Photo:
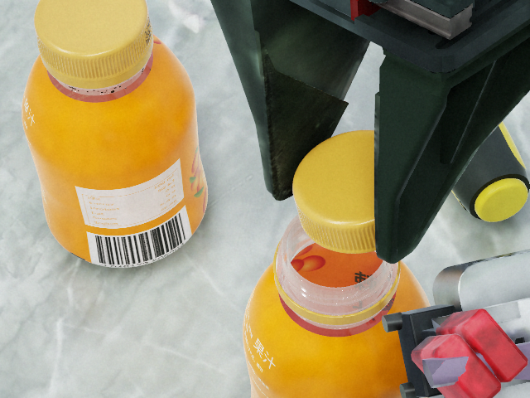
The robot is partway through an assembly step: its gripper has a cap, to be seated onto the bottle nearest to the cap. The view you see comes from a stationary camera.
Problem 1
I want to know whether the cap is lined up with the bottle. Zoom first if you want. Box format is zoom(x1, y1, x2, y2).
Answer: zoom(210, 80, 490, 360)
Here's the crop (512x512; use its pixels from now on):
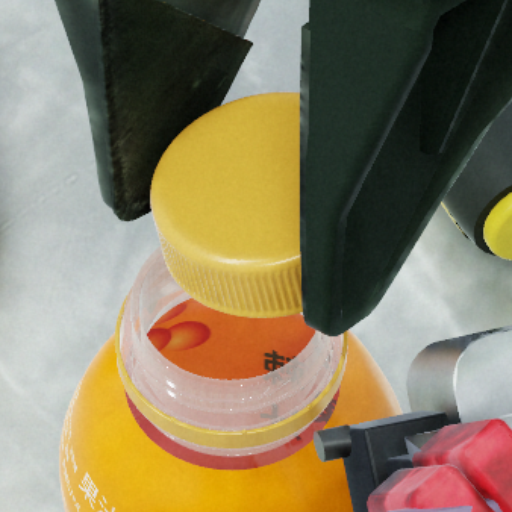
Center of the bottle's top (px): x=230, y=302
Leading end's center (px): x=279, y=225
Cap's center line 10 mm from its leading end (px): x=268, y=186
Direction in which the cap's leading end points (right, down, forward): [0.22, 0.65, 0.73]
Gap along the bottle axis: 13 mm
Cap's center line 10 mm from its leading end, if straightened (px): x=279, y=190
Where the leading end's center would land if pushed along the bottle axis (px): x=279, y=268

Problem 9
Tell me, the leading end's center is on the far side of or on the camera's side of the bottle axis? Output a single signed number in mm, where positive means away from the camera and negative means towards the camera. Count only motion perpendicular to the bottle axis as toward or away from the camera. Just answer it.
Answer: 7

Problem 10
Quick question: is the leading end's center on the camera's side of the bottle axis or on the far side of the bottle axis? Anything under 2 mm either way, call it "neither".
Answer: Far side

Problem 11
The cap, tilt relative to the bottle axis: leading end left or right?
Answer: Right

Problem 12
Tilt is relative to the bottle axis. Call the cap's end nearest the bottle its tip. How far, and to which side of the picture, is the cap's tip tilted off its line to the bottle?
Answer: 10° to the right

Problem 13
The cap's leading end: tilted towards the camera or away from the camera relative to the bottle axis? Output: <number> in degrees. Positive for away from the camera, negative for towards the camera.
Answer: -6

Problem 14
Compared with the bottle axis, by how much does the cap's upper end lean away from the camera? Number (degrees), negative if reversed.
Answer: 6

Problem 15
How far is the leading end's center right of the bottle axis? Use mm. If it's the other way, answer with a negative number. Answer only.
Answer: 8
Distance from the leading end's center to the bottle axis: 11 mm
